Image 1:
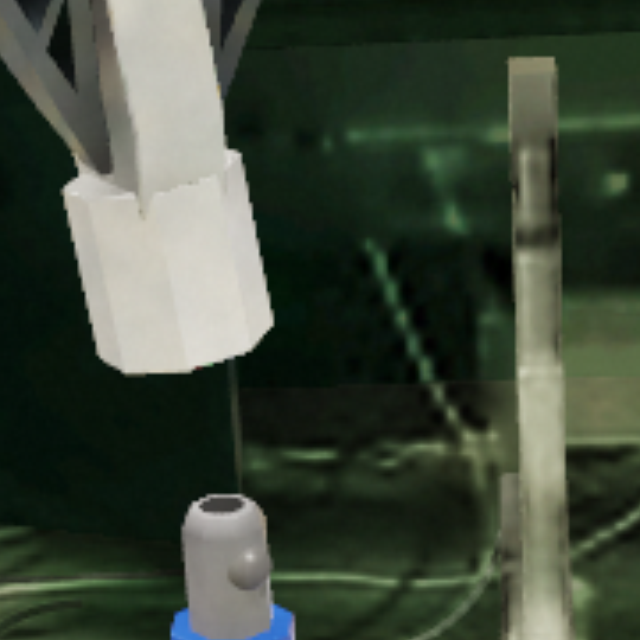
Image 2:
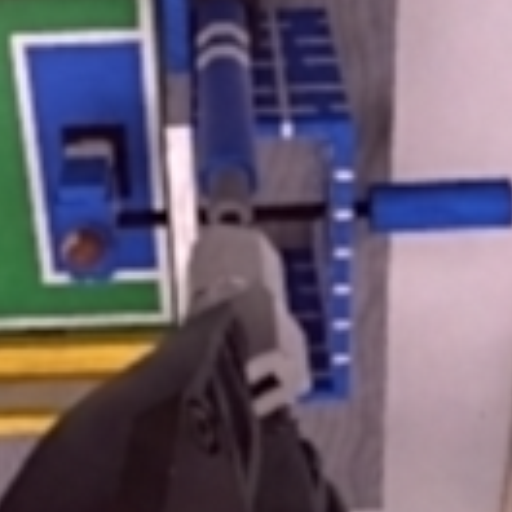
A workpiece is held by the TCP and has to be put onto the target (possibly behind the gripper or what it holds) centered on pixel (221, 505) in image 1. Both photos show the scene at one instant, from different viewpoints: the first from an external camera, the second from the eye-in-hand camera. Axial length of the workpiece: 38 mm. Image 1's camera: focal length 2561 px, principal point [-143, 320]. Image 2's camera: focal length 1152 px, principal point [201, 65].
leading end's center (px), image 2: [231, 265]
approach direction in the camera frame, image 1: [0.12, 0.94, 0.32]

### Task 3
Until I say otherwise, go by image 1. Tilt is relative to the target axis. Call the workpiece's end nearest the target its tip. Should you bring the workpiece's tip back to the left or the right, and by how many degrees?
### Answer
The left, 6°

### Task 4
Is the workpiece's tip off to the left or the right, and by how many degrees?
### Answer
The right, 6°

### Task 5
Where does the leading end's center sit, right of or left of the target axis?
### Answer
left

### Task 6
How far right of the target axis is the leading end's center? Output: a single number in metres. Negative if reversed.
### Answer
-0.002
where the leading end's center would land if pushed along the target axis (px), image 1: [199, 505]
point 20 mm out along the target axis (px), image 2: [232, 285]
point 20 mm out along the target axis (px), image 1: [206, 316]
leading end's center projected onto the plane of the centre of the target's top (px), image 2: [229, 210]

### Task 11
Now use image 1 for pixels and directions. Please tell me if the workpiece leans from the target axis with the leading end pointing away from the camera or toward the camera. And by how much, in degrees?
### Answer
toward, 1°
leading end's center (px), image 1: [186, 343]
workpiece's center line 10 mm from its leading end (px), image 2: [233, 296]
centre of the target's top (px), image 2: [230, 219]
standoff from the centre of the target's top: 0.017 m

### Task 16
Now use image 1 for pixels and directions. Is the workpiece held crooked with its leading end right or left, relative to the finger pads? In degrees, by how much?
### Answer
0°
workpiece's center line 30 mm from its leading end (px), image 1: [125, 49]
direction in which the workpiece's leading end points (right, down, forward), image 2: [0.00, -0.36, 0.93]

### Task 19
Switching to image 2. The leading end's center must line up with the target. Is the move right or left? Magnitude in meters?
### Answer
0.000 m

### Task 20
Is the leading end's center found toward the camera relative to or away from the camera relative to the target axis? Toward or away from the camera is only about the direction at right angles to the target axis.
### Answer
toward

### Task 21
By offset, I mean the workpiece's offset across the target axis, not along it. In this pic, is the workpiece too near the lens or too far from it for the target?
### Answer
Too near
